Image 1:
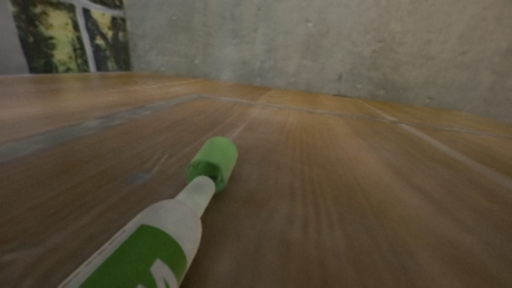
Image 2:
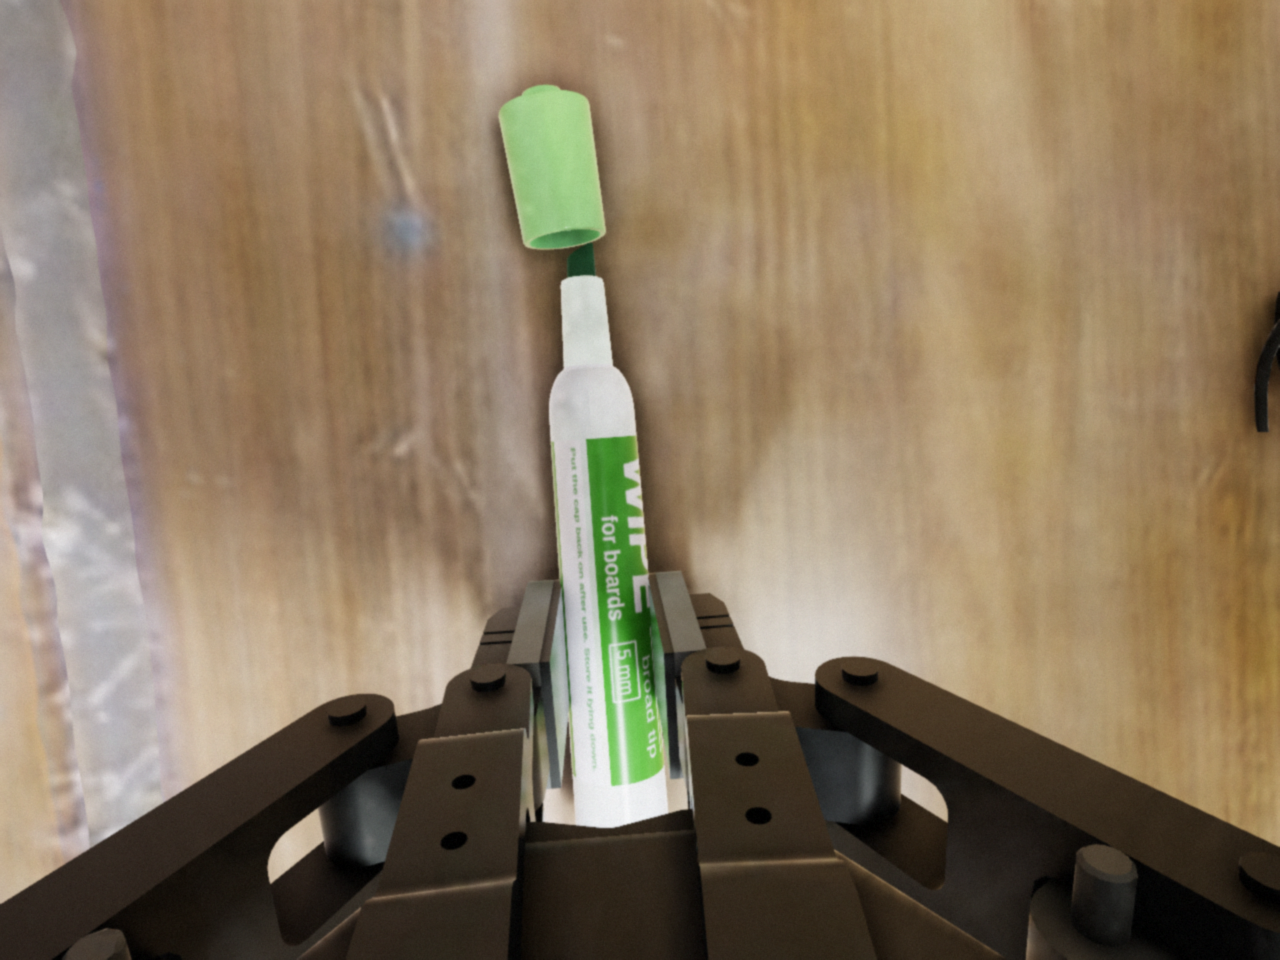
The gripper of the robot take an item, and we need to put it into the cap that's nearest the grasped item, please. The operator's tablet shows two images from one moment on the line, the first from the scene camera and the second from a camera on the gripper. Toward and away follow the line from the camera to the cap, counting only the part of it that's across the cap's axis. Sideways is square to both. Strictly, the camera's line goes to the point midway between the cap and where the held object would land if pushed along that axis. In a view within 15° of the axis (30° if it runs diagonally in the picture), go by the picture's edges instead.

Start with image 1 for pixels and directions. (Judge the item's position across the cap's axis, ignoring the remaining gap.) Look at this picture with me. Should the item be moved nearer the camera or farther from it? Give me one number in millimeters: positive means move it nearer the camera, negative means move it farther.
-3.0 mm
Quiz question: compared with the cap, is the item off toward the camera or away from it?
Toward it
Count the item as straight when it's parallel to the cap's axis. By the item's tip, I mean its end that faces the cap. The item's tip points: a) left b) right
b
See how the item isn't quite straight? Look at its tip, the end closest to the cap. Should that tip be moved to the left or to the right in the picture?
Left
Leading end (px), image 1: (213, 176)
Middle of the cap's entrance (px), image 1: (205, 177)
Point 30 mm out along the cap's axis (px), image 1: (170, 237)
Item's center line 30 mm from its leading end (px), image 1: (170, 235)
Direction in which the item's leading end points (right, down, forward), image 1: [0.16, -0.31, 0.94]
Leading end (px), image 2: (584, 243)
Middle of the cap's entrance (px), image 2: (565, 239)
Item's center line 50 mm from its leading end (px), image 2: (603, 509)
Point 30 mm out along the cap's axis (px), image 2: (591, 397)
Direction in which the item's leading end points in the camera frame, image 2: [-0.07, -1.00, -0.06]
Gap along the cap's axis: 1.7 mm
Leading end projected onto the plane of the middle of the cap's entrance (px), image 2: (582, 234)
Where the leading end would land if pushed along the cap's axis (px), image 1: (214, 174)
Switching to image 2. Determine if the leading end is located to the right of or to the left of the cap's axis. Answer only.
Right
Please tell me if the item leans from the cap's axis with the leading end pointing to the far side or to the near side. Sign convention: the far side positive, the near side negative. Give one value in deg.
1
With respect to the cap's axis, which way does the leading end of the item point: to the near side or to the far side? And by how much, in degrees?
Far side, 1°
